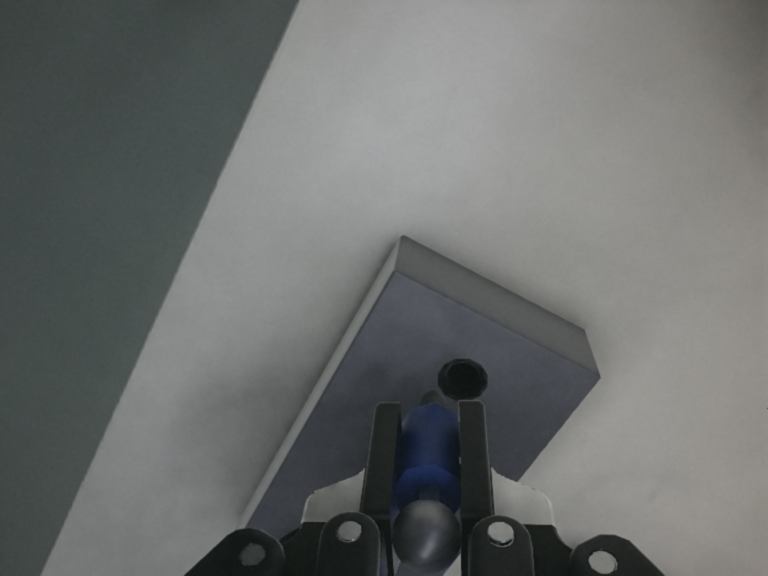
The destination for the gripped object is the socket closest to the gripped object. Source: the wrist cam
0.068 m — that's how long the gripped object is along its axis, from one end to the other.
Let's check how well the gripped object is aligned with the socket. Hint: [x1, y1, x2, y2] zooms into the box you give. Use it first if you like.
[390, 330, 580, 520]
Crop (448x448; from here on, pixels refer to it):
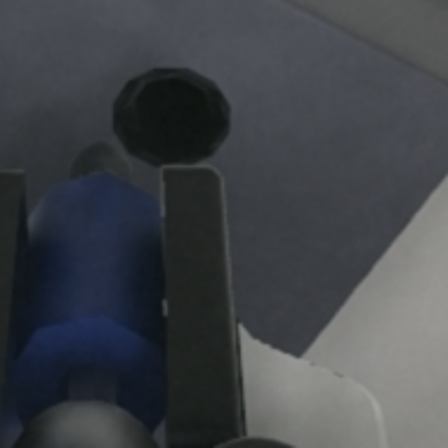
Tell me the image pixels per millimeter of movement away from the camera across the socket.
6.6
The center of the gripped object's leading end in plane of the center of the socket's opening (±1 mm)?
no
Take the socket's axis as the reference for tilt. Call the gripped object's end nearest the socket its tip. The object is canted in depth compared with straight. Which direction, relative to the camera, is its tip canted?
Away from the camera
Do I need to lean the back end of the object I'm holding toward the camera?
No.
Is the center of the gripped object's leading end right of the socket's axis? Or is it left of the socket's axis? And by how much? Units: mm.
9 mm left
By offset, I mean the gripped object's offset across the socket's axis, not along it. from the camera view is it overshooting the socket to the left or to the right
to the left
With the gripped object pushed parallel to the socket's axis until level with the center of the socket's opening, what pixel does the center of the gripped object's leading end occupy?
(103, 125)
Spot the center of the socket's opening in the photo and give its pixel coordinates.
(171, 118)
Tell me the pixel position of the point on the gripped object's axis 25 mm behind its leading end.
(96, 270)
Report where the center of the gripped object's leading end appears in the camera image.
(101, 158)
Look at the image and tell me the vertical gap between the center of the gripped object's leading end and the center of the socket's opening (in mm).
8
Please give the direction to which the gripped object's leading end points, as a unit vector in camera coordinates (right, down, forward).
[0.09, -0.35, 0.93]
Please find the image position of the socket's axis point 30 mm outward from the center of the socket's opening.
(171, 263)
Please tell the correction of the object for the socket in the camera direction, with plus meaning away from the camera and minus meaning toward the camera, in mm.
-2 mm
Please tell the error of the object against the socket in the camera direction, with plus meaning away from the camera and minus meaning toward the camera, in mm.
+2 mm
